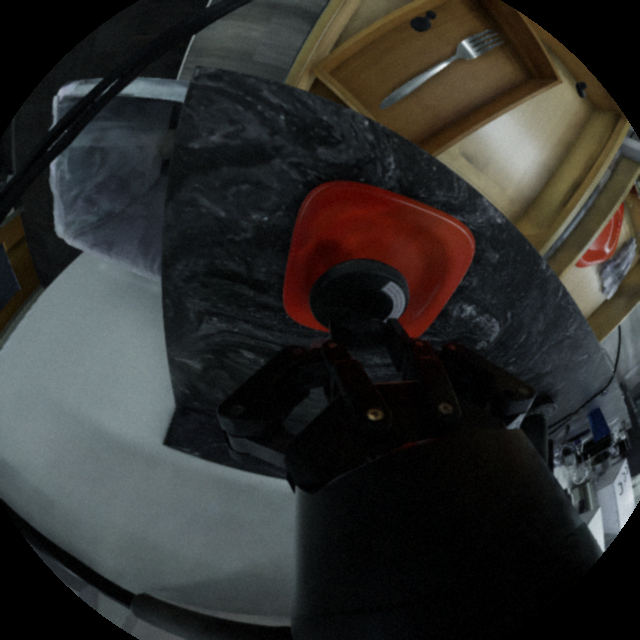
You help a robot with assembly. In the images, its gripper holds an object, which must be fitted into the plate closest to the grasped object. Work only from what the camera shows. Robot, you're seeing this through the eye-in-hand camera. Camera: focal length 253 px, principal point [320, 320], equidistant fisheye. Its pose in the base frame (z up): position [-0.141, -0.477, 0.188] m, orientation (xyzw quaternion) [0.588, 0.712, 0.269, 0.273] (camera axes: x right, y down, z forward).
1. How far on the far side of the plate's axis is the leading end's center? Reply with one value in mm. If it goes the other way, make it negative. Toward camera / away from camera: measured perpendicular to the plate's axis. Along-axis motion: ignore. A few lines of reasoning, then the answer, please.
Leading end at [358, 292], plate at [376, 282]
Gap along the axis ≈ 20.1 mm
Pushed straight in, it lands at [357, 277]
Its miss has a component of 7.2 px nearer to the camera
Scale that way ≈ 0.97 px/mm
Offset = 7.2 / 0.97 = 7.4 mm
Final answer: -7.4
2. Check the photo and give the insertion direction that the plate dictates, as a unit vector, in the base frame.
[0.00, 0.00, -1.00]
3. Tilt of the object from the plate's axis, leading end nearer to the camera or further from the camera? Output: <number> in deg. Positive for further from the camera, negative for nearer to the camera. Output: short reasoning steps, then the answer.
If it were straight, the object would be seen about 39° from end-on
It's seen about 47° from end-on
Its back end leans 47 - 39 = 8° further from the camera, so its leading end points nearer to the camera
Final answer: -8
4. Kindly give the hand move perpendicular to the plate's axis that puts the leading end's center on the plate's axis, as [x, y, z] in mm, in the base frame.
[1.3, 16.7, 0.0]
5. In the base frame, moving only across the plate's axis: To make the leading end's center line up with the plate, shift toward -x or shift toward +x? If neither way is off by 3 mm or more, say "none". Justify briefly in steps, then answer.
Move to the right ≈ 15.1 mm, along [-0.37, 0.93, 0.00]
Move further from the camera ≈ 7.4 mm, along [0.93, 0.37, 0.00]
x: 15.1 × -0.37 + 7.4 × 0.93 = 1.3 mm
Final answer: none
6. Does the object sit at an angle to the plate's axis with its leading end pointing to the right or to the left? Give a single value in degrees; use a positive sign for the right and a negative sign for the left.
-3
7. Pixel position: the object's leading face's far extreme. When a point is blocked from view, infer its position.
[362, 318]
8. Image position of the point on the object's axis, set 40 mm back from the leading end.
[364, 335]
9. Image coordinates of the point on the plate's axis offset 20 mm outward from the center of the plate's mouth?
[378, 297]
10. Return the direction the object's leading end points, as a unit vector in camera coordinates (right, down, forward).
[-0.01, -0.79, 0.61]
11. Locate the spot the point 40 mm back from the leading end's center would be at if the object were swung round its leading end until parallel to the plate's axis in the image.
[360, 330]
